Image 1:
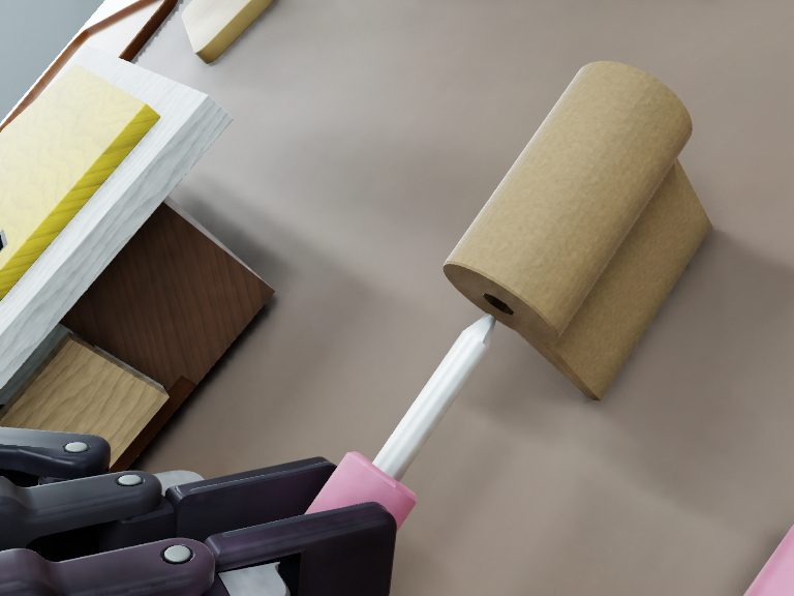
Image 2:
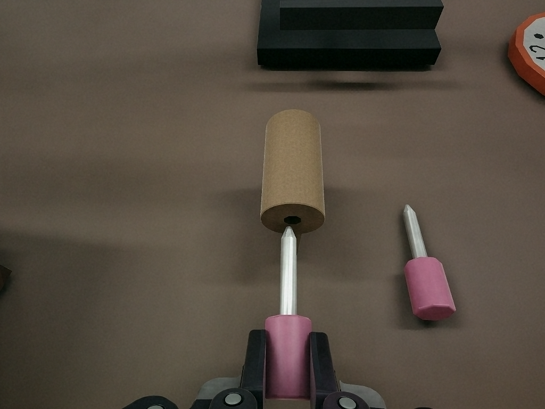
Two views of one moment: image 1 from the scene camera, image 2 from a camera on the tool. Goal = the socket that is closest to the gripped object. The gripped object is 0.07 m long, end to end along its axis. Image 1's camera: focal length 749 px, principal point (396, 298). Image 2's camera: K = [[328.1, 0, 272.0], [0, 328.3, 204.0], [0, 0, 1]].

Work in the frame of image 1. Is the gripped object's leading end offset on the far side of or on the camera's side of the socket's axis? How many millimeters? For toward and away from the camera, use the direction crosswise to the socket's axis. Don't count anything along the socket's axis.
Far side, 2.8 mm
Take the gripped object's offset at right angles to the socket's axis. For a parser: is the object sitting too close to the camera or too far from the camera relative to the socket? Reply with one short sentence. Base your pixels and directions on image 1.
It is too far from the camera.
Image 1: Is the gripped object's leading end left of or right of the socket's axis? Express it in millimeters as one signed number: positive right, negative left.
+0.5
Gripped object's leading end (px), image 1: (492, 316)
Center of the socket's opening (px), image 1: (498, 304)
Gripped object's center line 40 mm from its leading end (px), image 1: (391, 464)
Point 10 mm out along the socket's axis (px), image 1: (473, 340)
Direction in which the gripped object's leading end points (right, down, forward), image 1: [0.57, -0.80, 0.17]
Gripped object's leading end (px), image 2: (288, 226)
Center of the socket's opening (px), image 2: (292, 220)
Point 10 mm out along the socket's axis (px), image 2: (292, 239)
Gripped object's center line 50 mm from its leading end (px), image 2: (288, 340)
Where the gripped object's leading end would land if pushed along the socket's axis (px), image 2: (288, 222)
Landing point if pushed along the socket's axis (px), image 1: (498, 307)
